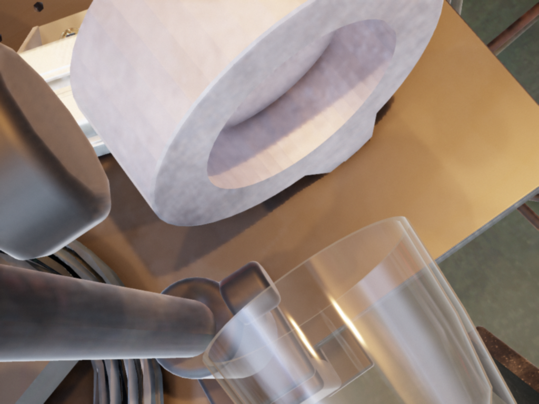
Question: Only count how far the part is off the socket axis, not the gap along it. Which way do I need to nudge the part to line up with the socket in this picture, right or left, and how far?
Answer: Right, 36.2 mm
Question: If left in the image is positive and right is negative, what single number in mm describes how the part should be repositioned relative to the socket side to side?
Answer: -36.2 mm
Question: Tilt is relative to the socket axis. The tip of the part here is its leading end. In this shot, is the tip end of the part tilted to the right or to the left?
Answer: It's tilted to the right.
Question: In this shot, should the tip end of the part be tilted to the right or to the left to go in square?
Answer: It should be tilted to the left.
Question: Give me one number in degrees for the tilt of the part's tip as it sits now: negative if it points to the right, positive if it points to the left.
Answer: -3°
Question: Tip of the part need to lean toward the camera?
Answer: Yes
